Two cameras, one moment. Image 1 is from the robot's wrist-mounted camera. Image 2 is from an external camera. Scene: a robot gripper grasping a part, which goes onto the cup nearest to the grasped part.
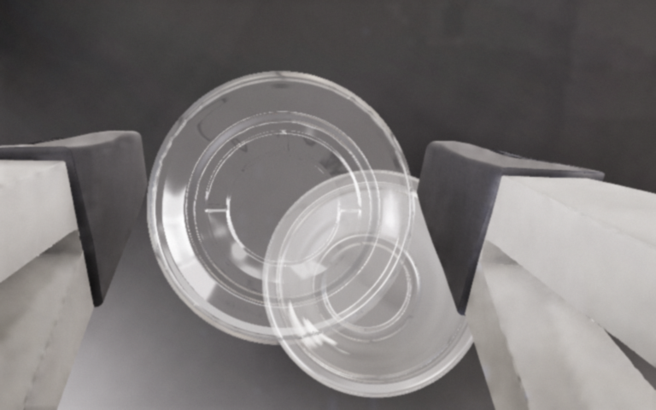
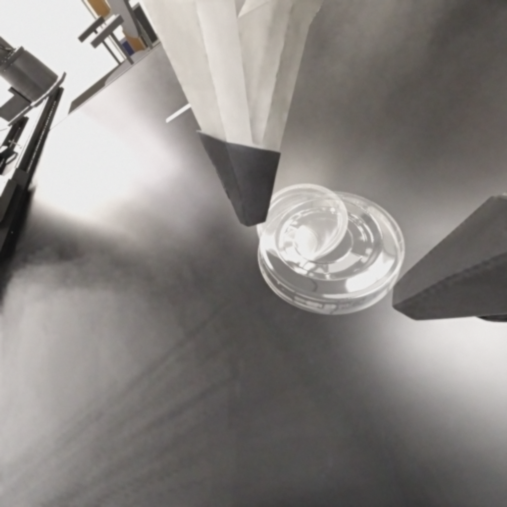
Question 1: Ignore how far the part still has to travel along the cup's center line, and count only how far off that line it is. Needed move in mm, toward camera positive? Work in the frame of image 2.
-19 mm

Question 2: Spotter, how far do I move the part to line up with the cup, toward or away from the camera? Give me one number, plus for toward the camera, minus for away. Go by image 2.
-19 mm

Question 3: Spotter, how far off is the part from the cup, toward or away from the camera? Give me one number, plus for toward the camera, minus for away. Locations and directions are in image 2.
+19 mm

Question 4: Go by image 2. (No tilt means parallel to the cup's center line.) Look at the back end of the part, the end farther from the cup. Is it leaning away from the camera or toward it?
Away

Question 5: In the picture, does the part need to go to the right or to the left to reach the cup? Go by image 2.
It needs to go to the left.
